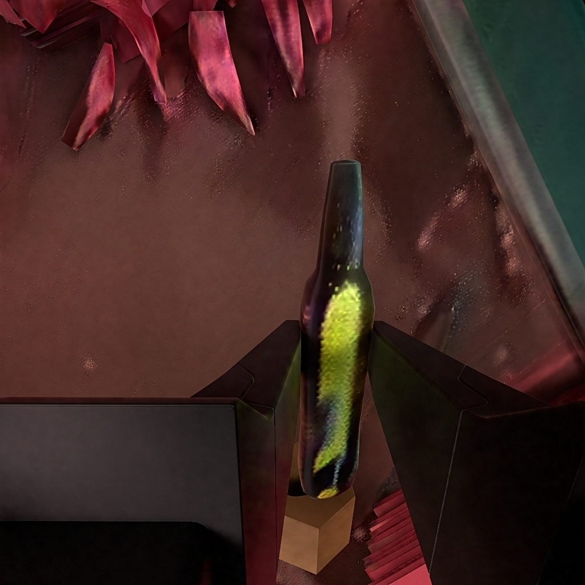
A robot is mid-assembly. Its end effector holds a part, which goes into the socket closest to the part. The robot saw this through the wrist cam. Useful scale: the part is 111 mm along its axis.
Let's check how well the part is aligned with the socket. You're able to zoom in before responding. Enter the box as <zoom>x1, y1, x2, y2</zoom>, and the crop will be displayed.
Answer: <zoom>160, 265, 480, 585</zoom>
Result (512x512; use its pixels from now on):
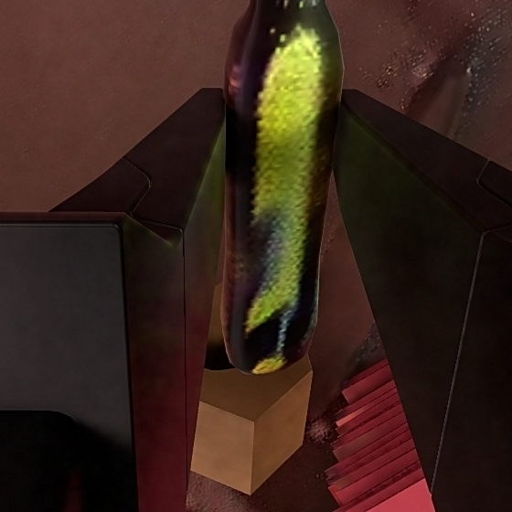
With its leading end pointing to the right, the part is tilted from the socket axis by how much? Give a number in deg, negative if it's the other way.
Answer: 0
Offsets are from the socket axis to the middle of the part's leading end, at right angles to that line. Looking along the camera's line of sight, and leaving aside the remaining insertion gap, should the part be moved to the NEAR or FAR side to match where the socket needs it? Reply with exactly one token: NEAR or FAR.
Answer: FAR
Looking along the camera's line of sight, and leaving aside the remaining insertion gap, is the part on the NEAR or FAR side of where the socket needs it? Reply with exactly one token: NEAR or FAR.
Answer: NEAR
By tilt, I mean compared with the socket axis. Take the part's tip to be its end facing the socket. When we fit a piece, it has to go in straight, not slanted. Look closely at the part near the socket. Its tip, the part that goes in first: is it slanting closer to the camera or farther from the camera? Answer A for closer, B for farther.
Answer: A
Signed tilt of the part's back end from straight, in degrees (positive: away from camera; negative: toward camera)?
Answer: +4°
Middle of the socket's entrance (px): (237, 344)
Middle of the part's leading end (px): (265, 363)
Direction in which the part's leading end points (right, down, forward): [0.00, 0.87, 0.50]
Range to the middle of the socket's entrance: 17.6 cm
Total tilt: 4°
